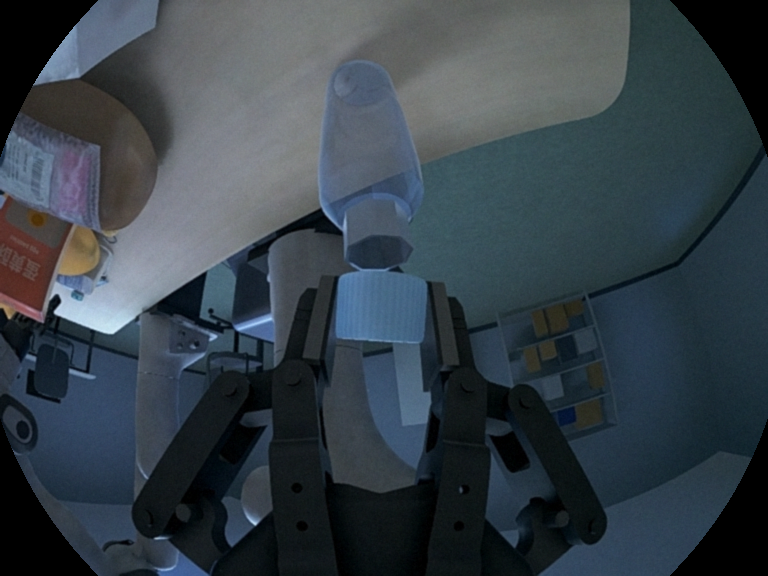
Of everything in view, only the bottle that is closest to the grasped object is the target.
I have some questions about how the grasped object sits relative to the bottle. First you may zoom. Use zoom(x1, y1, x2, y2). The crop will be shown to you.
zoom(280, 190, 470, 380)
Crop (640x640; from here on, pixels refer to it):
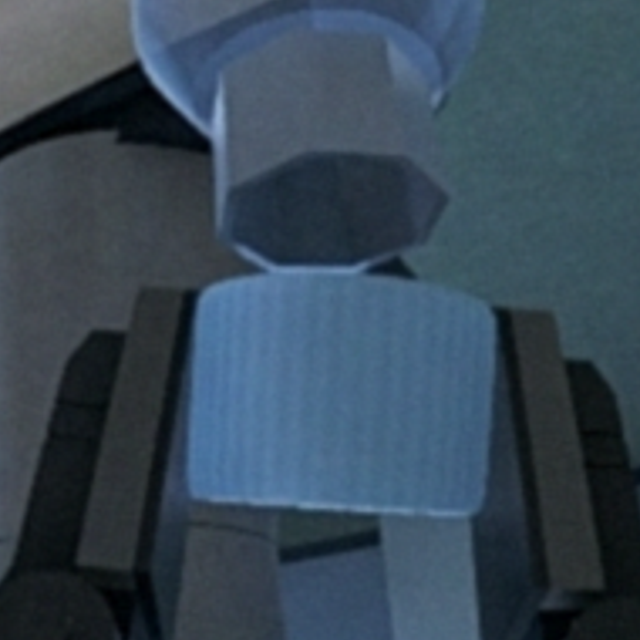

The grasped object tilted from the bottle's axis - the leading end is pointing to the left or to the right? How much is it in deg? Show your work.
Leading end at (346, 310)
20 mm back along its center line: (335, 487)
If it were straight, that would be at (366, 479)
The difference has a component of 31.9 px to the left
At about 9.32 px/mm, that's 31.9 / 9.32 = 3.4 mm
Its tail end leans asin(3.4 / 20) = 10° that way, so its leading end points to the right
So: right, 10°

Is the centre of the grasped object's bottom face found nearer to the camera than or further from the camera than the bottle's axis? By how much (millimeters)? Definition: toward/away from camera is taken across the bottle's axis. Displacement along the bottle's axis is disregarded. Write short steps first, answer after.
Leading end at (346, 310), bottle at (332, 218)
Gap along the axis ≈ 12.7 mm
Pushed straight on, it lands at (335, 215)
Its miss has a component of 2.7 px nearer to the camera
Scale that way ≈ 4.43 px/mm
Offset = 2.7 / 4.43 = 0.6 mm
So: nearer, 0.6 mm

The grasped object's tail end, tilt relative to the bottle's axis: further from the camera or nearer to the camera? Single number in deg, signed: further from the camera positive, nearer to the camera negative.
14

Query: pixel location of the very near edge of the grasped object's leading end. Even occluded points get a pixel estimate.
(334, 270)

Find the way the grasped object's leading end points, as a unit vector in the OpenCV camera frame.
[0.06, -0.98, 0.20]
